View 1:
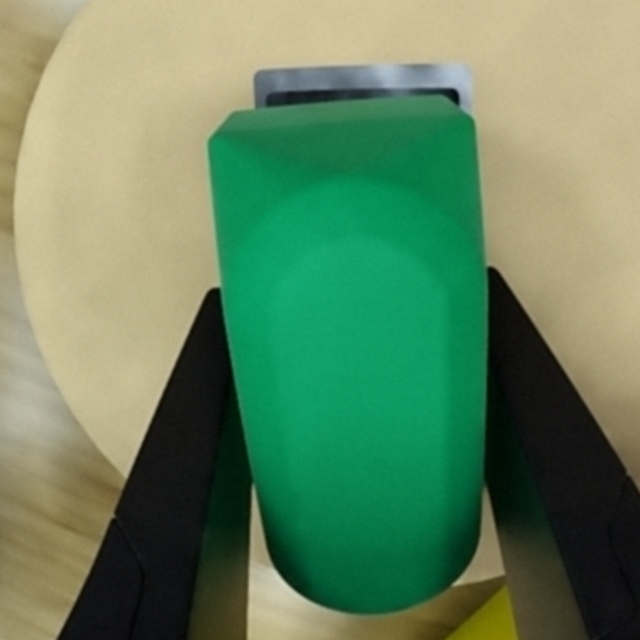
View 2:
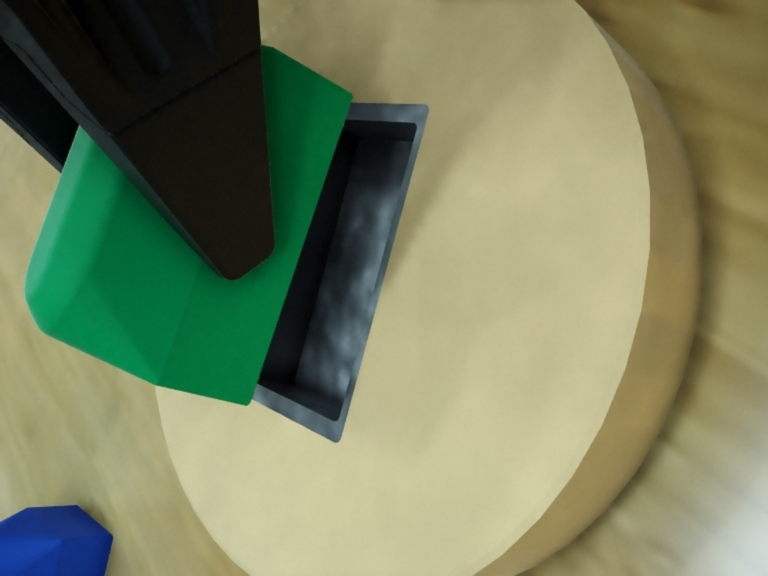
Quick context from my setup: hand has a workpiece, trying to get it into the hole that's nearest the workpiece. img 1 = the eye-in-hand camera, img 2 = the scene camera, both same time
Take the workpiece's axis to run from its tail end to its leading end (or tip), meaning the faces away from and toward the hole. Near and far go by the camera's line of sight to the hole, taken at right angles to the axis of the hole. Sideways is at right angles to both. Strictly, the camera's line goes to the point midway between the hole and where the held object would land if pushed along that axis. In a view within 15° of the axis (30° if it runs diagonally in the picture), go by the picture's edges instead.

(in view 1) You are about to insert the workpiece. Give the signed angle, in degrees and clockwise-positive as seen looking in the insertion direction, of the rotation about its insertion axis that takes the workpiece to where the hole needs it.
+2.0°

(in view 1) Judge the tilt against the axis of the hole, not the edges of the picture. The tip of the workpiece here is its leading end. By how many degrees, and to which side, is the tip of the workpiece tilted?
11.7° to the left

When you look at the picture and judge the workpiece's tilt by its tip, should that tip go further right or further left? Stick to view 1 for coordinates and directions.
The tip should go further right.

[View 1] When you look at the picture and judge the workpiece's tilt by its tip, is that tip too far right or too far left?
The tip is too far left.
